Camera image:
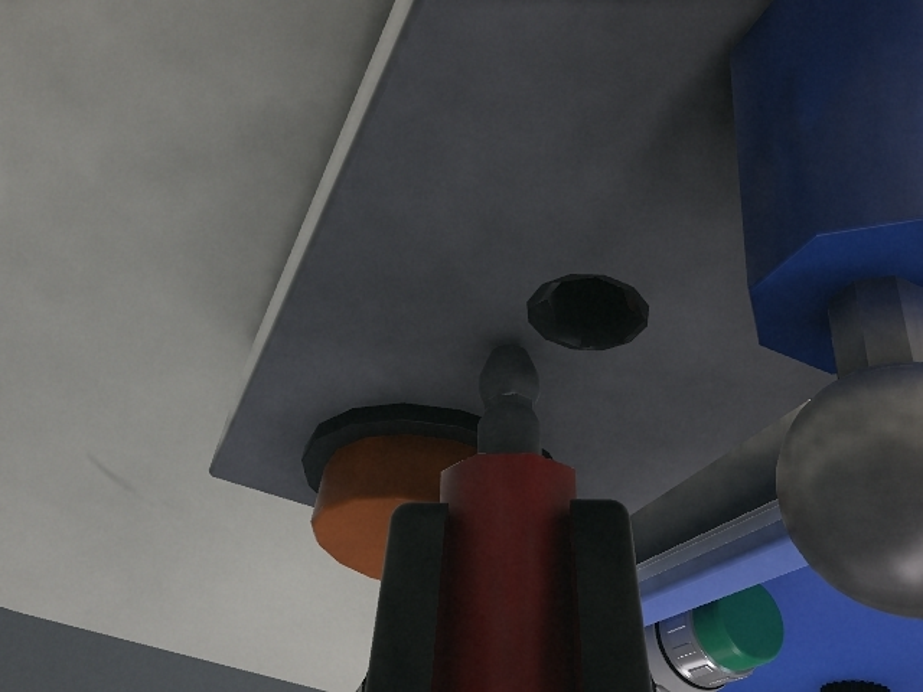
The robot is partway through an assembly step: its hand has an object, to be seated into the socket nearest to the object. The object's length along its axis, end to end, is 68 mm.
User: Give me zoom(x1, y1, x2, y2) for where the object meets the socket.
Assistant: zoom(320, 170, 740, 590)
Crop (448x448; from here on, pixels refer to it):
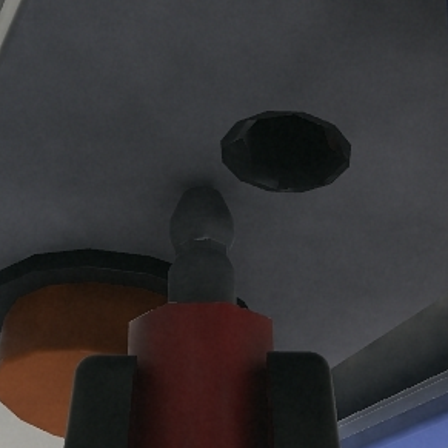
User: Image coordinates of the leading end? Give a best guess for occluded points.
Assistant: (201, 195)
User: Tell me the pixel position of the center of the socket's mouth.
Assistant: (285, 153)
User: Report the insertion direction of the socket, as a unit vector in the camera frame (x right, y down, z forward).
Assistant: [0.13, -0.80, 0.59]
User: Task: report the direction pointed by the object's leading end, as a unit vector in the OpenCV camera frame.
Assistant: [0.03, -0.85, 0.52]
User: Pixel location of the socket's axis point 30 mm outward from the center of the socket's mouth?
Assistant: (270, 390)
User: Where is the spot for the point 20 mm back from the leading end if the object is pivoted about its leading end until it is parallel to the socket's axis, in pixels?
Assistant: (183, 338)
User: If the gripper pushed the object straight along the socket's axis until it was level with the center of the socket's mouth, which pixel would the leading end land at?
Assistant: (202, 188)
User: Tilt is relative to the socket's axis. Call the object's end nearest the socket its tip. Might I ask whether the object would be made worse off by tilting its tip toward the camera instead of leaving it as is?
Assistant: Yes
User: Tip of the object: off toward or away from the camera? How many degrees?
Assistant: Toward, 5°
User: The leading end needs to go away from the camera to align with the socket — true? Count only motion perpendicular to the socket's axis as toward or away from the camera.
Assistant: no
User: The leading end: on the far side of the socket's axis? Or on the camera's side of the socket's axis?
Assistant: far side
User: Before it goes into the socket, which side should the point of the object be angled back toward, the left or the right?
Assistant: It should be angled back toward the right.
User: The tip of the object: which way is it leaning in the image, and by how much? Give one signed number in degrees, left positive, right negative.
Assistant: 6°
